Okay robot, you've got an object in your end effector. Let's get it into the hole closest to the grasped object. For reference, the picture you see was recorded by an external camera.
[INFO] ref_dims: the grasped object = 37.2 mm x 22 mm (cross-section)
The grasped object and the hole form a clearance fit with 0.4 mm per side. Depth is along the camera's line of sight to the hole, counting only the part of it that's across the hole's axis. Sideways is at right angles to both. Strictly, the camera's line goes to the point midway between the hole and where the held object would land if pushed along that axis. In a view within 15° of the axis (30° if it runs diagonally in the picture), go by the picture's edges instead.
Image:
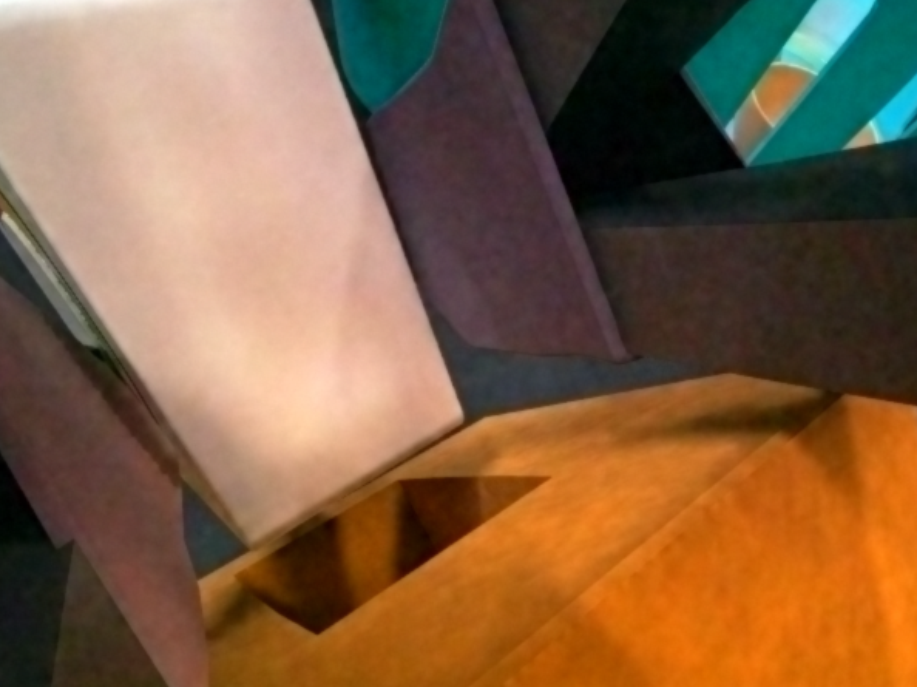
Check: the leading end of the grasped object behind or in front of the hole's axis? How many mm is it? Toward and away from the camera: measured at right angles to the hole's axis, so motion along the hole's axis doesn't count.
Behind, 8.6 mm
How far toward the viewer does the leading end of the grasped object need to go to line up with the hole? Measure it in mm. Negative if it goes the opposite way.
+8.6
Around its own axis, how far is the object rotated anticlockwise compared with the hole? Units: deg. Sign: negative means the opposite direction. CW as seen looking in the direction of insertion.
-1
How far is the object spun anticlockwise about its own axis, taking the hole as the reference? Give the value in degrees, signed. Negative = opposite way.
-1
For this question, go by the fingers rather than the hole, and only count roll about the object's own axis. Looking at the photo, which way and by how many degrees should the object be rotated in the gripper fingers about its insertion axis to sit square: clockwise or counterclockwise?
clockwise, 4°
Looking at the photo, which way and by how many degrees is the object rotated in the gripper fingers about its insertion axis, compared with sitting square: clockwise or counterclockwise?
counterclockwise, 4°
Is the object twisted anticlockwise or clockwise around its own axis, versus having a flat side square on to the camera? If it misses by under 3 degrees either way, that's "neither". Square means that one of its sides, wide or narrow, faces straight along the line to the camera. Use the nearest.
Anticlockwise
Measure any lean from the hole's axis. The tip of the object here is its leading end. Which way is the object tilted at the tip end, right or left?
Left
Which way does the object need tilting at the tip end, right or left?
Right
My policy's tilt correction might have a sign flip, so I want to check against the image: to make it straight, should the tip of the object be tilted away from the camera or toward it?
The tip should be tilted toward the camera.
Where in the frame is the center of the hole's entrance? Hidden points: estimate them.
(370, 533)
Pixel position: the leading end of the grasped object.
(291, 433)
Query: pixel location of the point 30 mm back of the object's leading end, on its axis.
(124, 127)
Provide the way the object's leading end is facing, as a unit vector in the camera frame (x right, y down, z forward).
[0.21, 0.81, 0.55]
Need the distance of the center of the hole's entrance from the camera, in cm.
7.1 cm
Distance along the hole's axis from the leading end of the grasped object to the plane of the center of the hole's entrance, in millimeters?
11.7 mm
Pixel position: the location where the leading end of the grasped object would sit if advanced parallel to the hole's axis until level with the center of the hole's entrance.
(346, 527)
